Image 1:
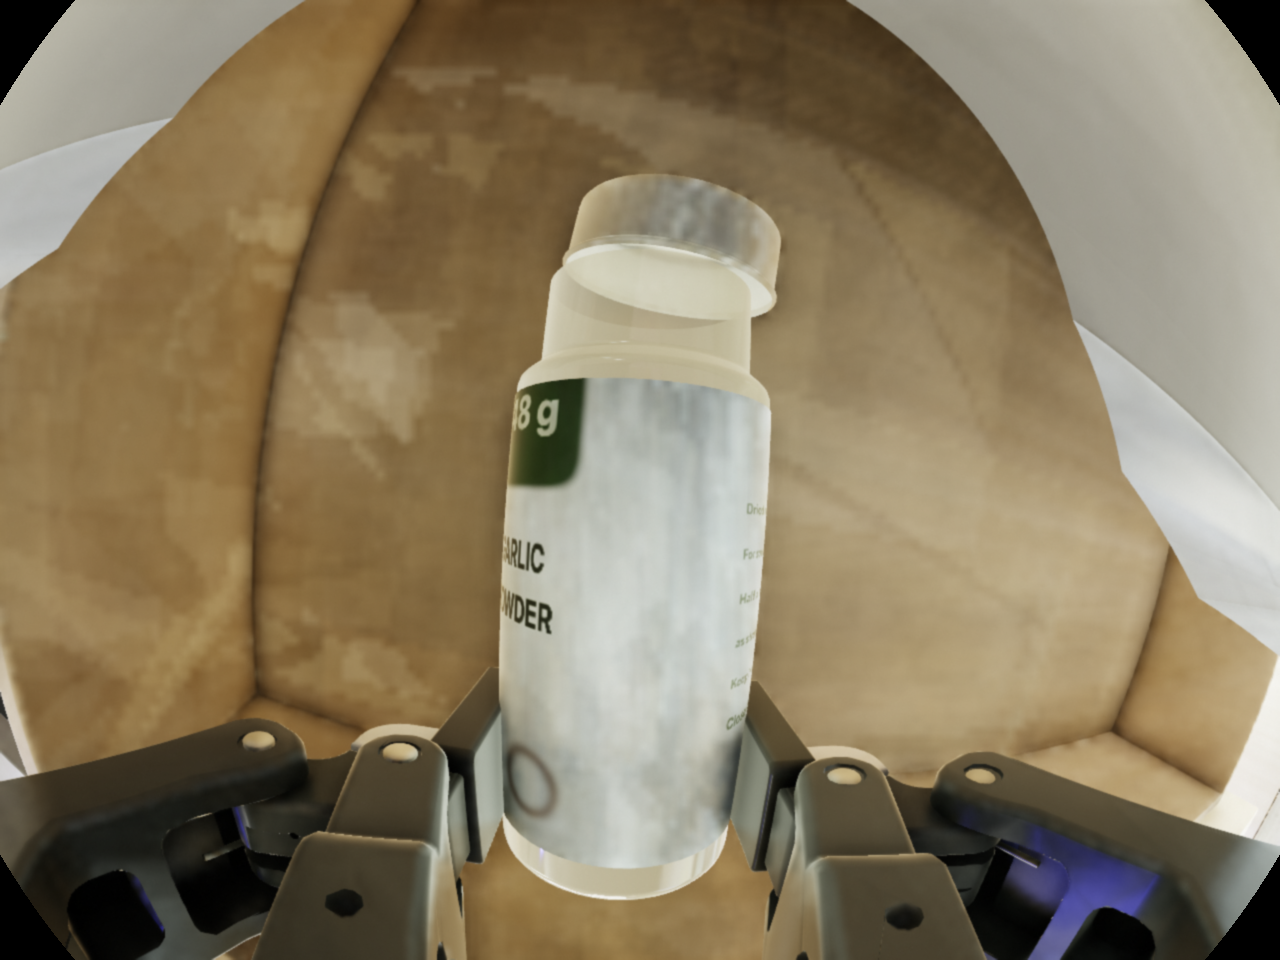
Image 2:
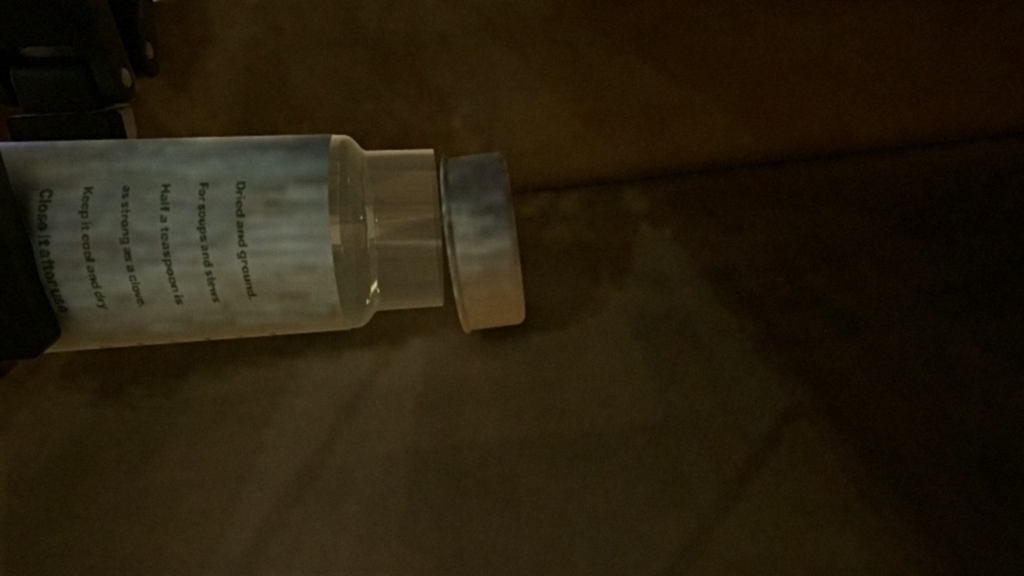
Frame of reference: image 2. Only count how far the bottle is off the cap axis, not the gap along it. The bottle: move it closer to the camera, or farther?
Closer

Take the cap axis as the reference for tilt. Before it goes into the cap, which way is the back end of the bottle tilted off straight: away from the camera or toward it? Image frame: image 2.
The back end is tilted 8.4° toward the camera.

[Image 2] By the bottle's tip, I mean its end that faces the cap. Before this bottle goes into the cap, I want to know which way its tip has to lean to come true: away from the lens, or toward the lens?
Toward the lens

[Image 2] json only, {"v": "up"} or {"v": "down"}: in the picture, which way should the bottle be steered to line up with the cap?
{"v": "down"}

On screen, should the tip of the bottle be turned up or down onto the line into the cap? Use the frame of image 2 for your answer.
up

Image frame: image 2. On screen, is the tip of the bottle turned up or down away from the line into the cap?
down
